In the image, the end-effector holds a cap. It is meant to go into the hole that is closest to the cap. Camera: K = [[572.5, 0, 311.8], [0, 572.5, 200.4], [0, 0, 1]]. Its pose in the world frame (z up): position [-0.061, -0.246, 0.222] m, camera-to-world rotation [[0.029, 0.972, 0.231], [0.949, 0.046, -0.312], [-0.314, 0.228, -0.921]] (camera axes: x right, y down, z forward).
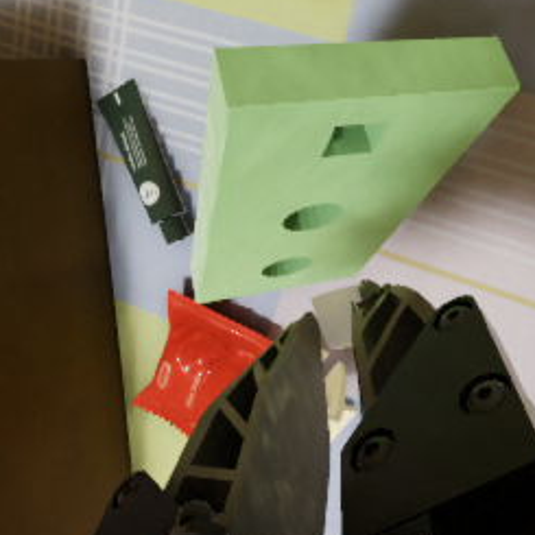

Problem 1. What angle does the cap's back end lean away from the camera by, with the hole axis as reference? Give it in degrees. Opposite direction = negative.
7.8
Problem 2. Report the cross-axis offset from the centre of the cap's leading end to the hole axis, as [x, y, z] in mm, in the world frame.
[-0.6, -1.1, 1.8]
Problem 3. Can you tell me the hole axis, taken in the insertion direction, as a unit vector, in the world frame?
[-0.78, -0.39, -0.49]
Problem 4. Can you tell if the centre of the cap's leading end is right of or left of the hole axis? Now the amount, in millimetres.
Right, 2 mm
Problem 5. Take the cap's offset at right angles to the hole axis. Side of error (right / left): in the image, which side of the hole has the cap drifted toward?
Right
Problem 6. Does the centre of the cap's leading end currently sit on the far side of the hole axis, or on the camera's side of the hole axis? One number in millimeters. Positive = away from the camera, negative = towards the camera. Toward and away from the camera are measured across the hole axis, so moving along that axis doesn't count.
2
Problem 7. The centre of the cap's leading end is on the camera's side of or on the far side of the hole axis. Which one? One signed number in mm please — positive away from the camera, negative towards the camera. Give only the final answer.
2
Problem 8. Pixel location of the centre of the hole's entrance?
(313,217)
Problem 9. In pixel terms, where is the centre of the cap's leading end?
(339,291)
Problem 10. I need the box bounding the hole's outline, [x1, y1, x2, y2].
[282, 203, 344, 231]
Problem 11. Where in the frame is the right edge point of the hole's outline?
(344,209)
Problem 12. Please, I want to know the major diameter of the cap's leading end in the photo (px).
59 px
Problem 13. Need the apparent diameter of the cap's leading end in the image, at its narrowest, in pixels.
6 px
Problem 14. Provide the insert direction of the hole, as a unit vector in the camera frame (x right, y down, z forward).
[-0.24, -0.89, 0.39]
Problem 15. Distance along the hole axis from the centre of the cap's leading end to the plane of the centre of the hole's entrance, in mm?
21 mm
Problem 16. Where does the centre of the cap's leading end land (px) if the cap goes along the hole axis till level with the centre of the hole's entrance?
(319,218)
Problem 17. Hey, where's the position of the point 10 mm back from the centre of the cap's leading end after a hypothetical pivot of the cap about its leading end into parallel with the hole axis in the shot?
(349,329)
